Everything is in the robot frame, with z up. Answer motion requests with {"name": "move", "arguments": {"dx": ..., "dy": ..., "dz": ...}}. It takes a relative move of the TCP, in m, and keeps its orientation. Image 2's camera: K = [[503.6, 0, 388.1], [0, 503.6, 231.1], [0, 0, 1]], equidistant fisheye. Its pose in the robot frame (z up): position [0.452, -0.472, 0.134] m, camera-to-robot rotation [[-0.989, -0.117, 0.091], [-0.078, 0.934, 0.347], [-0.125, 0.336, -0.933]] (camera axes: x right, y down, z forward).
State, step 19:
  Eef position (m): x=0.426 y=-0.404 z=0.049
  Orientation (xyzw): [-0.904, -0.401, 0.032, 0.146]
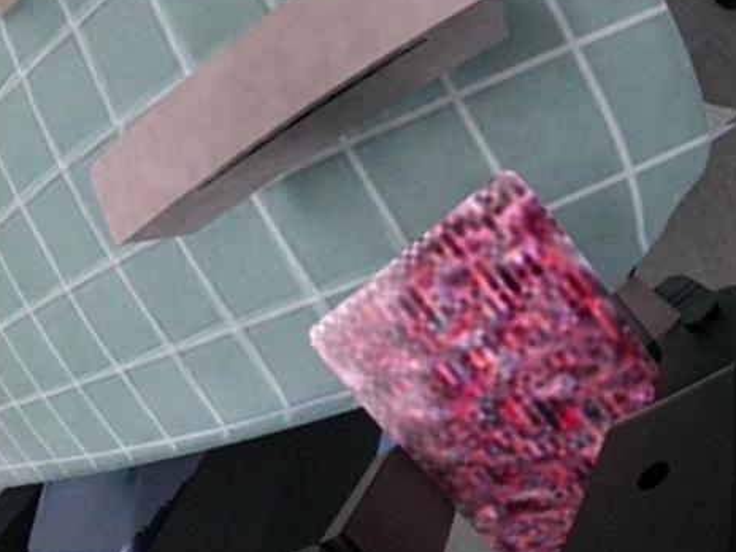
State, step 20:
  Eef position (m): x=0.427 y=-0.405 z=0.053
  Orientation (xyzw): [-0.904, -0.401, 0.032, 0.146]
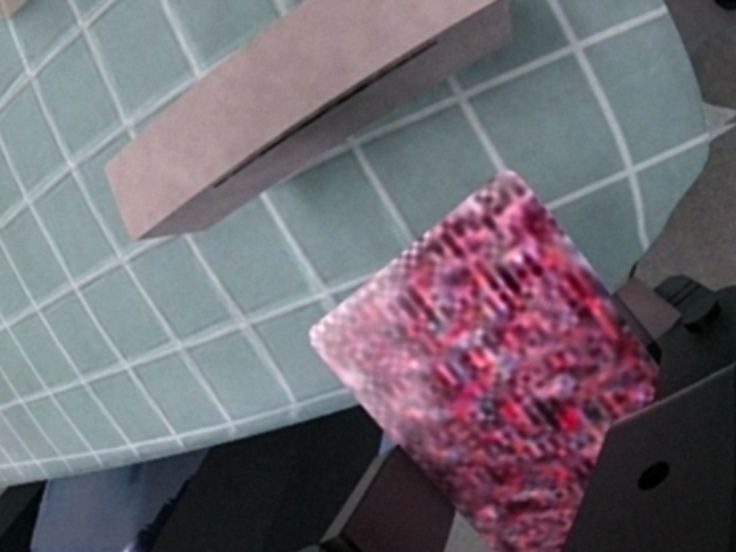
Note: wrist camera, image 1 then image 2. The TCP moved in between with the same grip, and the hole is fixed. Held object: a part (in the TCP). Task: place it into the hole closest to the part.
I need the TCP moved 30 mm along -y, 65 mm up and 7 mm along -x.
{"name": "move", "arguments": {"dx": -0.007, "dy": -0.030, "dz": 0.065}}
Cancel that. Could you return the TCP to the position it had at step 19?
{"name": "move", "arguments": {"dx": -0.001, "dy": 0.001, "dz": -0.004}}
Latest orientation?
[-0.904, -0.401, 0.032, 0.146]
